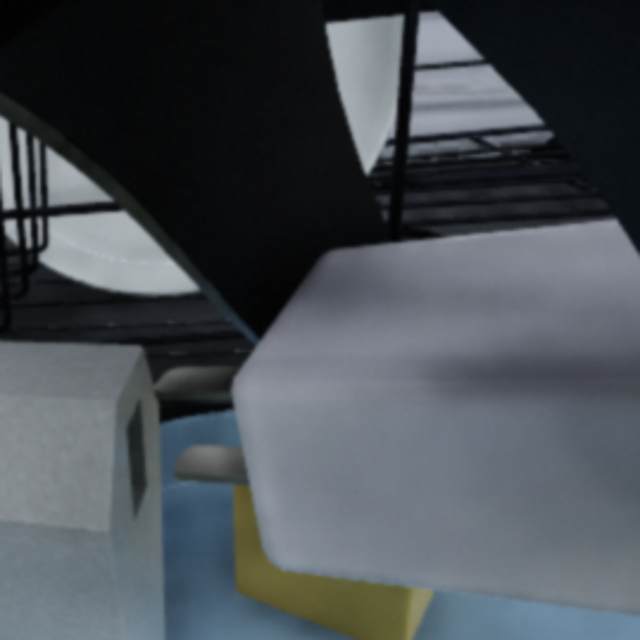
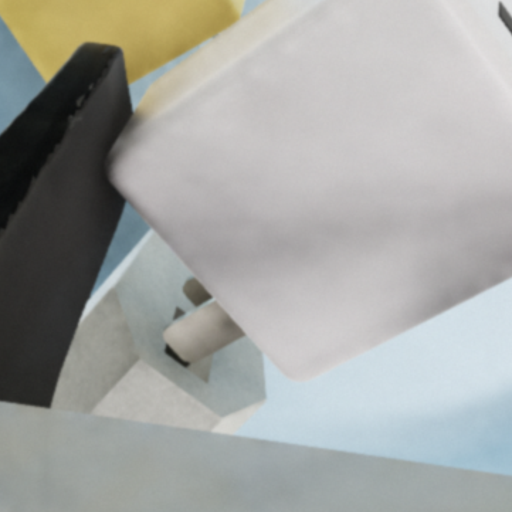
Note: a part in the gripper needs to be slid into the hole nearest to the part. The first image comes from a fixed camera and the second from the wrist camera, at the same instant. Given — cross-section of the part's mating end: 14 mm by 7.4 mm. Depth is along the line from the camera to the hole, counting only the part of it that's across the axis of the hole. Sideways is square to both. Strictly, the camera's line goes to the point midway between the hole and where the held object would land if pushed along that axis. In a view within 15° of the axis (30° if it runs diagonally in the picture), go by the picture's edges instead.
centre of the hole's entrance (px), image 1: [137, 459]
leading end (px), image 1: [169, 423]
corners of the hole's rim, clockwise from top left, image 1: [140, 397], [146, 486], [134, 522], [126, 428]
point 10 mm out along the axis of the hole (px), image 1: [210, 465]
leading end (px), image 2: [183, 323]
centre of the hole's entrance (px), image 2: [191, 343]
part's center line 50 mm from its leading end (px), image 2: [454, 167]
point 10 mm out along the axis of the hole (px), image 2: [230, 302]
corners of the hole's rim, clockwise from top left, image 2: [176, 305], [216, 335], [207, 384], [164, 352]
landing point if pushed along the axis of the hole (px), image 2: [168, 340]
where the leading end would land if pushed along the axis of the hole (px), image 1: [142, 421]
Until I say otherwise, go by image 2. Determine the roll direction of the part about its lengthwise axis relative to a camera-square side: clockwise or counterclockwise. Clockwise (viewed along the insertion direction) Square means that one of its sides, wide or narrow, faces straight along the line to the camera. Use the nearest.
counterclockwise
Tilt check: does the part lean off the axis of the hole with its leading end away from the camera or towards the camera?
away
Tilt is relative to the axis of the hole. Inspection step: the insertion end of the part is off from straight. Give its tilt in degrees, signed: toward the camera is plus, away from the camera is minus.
-6°
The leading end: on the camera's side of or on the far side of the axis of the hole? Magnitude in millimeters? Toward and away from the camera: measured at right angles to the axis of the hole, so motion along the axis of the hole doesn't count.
camera's side, 4.6 mm
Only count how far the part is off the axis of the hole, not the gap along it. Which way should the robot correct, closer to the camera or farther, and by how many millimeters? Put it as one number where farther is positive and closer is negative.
+4.6 mm
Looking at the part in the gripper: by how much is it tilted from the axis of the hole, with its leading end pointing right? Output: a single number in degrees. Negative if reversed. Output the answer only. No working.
-14
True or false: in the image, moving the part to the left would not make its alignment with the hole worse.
False
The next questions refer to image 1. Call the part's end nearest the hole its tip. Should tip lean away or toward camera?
toward
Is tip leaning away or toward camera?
away
